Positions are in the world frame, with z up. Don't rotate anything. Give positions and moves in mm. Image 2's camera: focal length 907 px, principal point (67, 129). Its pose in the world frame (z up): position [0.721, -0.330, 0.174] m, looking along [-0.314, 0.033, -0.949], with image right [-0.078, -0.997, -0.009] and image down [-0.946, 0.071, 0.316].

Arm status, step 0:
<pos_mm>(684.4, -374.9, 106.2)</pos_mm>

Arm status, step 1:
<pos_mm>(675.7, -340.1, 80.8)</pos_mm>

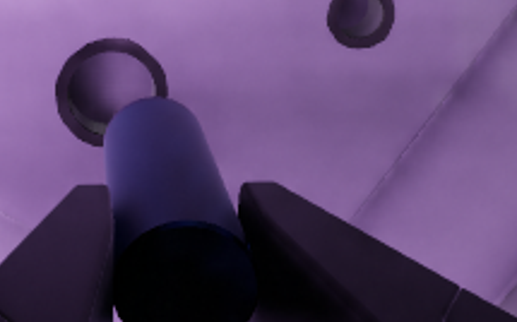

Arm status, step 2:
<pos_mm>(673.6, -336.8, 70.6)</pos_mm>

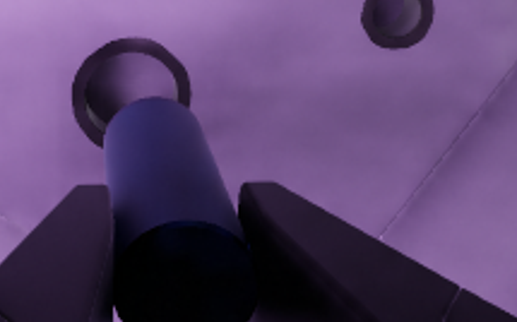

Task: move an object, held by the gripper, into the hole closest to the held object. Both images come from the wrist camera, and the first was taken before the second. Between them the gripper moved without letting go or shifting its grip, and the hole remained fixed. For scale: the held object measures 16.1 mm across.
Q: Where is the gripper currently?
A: (673.6, -336.8, 70.6)
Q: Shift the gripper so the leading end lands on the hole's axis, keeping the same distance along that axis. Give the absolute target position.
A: (674.9, -334.6, 70.6)
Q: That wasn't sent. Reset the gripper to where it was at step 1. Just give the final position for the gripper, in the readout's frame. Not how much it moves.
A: (675.7, -340.1, 80.8)
